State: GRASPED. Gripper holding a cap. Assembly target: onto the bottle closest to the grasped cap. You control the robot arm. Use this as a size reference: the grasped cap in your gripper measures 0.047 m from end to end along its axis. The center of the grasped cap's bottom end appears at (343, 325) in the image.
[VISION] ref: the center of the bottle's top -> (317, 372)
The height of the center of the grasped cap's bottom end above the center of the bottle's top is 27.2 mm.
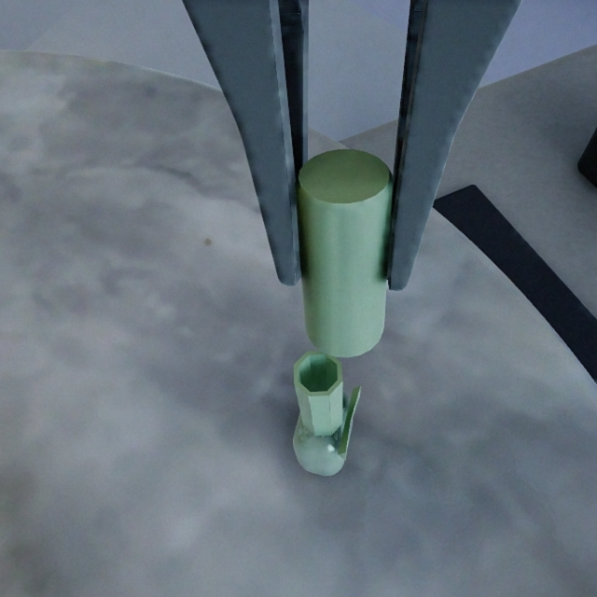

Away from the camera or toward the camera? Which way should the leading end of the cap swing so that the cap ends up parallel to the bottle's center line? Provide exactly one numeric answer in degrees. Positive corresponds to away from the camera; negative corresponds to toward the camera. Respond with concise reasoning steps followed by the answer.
If it were straight, the cap would be seen about 28° from end-on
It's seen about 37° from end-on
Its upper end leans 37 - 28 = 9° away from the camera, so its leading end points toward the camera
Final answer: 9

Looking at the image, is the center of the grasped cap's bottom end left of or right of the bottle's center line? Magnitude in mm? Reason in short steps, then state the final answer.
Leading end at (343, 325), bottle at (317, 372)
Gap along the axis ≈ 27.2 mm
Pushed straight on, it lands at (343, 366)
Its miss has a component of 26.2 px right
Scale that way ≈ 3.24 px/mm
Offset = 26.2 / 3.24 = 8.1 mm
Final answer: Right, 8.1 mm

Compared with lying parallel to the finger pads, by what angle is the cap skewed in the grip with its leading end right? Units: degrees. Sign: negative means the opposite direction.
0

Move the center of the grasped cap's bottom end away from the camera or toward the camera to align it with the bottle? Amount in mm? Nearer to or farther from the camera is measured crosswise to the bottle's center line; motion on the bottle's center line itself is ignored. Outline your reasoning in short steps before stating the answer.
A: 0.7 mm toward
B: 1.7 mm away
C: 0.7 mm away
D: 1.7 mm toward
Leading end at (343, 325), bottle at (317, 372)
Gap along the axis ≈ 27.2 mm
Pushed straight on, it lands at (343, 366)
Its miss has a component of 5.2 px away from the camera
Scale that way ≈ 3.02 px/mm
Offset = 5.2 / 3.02 = 1.7 mm
Final answer: D

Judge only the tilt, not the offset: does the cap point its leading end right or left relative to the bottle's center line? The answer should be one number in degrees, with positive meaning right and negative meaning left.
0
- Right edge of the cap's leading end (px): (383, 323)
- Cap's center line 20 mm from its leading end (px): (343, 272)
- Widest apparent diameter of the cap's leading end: 78 px
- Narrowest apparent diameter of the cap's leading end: 62 px
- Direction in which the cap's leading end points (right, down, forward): [0.07, 0.65, 0.76]
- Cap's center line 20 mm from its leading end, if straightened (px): (344, 283)
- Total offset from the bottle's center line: 8.2 mm
